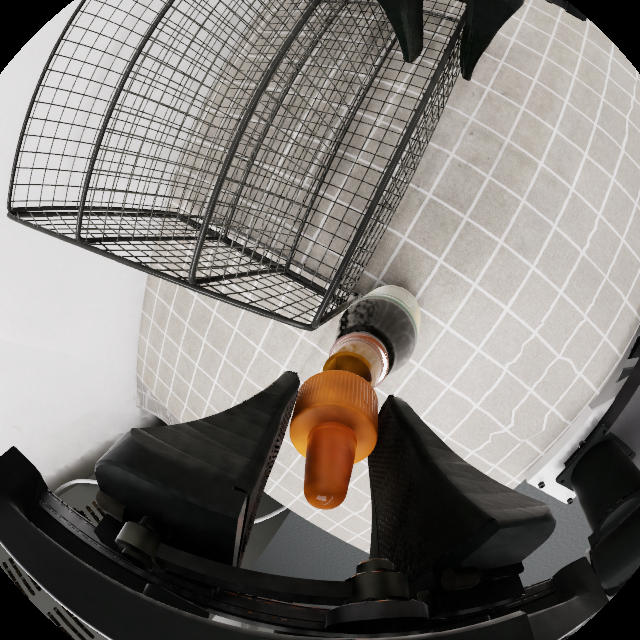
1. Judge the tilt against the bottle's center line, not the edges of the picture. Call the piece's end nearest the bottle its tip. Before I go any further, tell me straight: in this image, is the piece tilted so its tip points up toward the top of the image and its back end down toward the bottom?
Yes
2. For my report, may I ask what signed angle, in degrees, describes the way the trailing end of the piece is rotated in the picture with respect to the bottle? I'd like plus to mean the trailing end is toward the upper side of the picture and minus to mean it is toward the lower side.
-6°
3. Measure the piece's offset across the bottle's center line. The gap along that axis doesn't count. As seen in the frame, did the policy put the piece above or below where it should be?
Below
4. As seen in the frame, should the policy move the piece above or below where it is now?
Above
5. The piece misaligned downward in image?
Yes
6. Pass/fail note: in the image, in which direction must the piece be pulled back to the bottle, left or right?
Left
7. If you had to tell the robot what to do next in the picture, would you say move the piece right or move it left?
I'd say move it left.
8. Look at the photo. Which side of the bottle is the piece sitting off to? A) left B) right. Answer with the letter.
B
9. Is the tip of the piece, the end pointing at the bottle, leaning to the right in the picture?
No
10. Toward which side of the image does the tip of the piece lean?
Left
